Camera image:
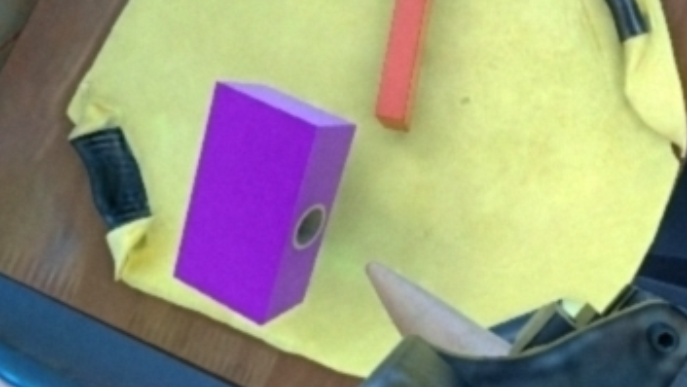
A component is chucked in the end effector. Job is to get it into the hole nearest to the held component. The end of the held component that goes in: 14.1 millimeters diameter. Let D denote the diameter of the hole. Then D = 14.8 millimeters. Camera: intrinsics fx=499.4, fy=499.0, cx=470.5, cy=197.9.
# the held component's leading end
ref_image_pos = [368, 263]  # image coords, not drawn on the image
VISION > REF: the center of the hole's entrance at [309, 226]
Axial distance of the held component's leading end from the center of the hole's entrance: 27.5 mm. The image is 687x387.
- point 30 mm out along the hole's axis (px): [380, 262]
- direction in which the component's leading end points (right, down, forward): [-0.70, -0.63, 0.33]
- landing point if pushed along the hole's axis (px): [302, 230]
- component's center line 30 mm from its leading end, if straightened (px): [444, 302]

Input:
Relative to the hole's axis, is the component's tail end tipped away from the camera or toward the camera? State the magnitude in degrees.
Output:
toward, 5°

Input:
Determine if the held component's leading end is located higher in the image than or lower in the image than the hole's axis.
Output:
lower

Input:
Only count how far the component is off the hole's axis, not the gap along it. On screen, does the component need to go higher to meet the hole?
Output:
Yes

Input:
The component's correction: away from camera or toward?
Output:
Away from the camera.
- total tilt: 18°
